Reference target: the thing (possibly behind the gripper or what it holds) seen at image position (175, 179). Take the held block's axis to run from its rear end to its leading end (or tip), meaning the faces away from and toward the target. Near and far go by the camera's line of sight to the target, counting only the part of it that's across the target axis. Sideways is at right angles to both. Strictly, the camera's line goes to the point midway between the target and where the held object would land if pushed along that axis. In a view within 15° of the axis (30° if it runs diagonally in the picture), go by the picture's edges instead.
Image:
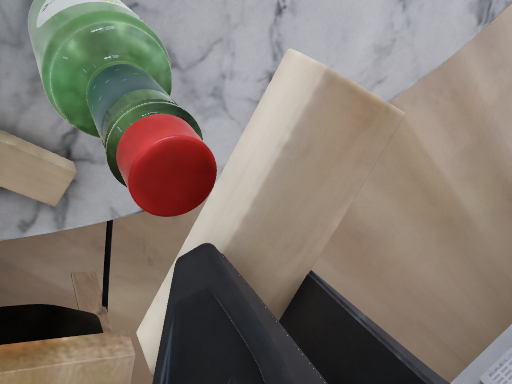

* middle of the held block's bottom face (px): (248, 214)
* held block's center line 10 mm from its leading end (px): (267, 236)
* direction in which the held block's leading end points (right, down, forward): [-0.43, -0.46, 0.78]
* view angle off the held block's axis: 40°
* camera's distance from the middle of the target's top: 12.7 cm
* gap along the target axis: 1.6 cm
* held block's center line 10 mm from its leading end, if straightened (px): (267, 237)
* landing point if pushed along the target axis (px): (224, 183)

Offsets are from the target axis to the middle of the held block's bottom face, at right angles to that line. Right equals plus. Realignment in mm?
-9 mm

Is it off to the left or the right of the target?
right

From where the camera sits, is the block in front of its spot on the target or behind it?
behind

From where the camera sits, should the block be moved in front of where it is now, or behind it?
in front

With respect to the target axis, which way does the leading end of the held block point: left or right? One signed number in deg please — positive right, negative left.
-1

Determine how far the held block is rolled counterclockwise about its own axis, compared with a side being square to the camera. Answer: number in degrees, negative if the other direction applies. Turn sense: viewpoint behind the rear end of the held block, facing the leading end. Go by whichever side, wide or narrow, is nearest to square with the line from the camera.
26
